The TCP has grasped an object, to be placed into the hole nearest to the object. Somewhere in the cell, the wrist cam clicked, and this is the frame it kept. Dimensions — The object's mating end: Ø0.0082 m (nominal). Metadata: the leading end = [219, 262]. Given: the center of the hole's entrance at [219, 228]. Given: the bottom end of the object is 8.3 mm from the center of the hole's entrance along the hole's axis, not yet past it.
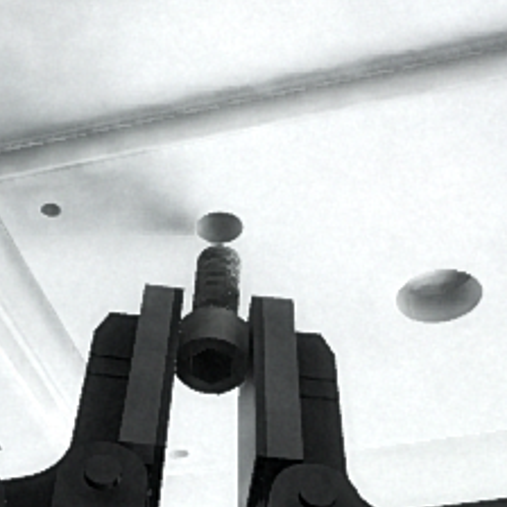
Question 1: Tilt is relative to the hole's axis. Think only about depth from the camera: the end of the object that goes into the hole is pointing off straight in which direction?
Away from the camera
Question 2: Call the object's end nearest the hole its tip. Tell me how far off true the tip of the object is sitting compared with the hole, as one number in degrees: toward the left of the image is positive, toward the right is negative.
-4°
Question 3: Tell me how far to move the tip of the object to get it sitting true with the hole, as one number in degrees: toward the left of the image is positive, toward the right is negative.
4°
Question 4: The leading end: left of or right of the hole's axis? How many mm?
Left, 0.2 mm
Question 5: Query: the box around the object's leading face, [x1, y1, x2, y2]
[197, 244, 241, 279]
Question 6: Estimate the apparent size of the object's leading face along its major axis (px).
45 px
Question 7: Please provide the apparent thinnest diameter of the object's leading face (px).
35 px
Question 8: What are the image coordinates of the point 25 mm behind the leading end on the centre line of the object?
[211, 353]
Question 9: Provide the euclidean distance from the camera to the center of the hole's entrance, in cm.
20.9 cm
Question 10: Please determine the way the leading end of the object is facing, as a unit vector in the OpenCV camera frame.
[0.08, -0.56, 0.82]
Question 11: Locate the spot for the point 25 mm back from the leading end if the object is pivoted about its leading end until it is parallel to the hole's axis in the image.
[222, 375]
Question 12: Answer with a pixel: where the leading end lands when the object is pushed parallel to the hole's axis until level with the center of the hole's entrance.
[218, 228]
